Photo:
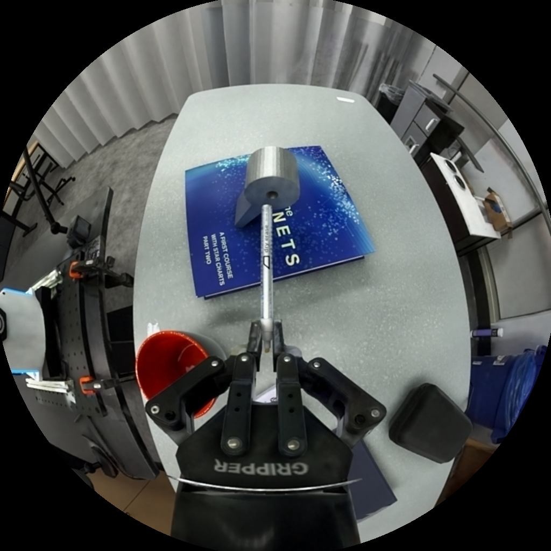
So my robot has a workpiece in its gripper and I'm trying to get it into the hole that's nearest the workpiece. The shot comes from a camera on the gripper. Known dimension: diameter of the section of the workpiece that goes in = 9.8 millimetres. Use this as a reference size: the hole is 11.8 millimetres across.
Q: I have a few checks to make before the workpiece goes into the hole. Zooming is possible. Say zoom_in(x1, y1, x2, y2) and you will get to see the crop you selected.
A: zoom_in(210, 160, 310, 260)
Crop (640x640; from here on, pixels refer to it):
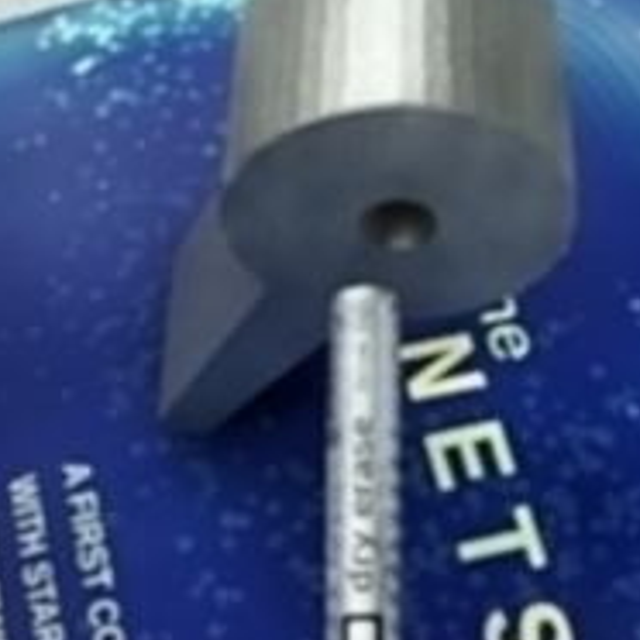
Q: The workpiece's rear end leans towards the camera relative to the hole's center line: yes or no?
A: No
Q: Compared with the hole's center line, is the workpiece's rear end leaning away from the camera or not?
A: Yes
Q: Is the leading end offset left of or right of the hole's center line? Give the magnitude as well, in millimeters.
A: 4.7 mm left
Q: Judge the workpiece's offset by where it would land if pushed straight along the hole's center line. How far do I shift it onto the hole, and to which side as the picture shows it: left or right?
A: 4.7 mm to the right
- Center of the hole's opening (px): (398, 224)
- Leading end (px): (365, 299)
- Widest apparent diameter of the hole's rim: 80 px
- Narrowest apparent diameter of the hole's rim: 48 px
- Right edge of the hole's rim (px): (438, 225)
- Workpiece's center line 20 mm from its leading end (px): (364, 429)
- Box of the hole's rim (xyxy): [358, 200, 438, 248]
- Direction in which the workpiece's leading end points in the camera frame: [-0.01, -0.99, 0.11]
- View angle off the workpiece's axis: 63.1°
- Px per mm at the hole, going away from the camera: 4.1
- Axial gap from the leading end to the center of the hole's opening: 13.5 mm
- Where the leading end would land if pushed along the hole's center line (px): (366, 225)
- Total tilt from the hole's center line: 7.8°
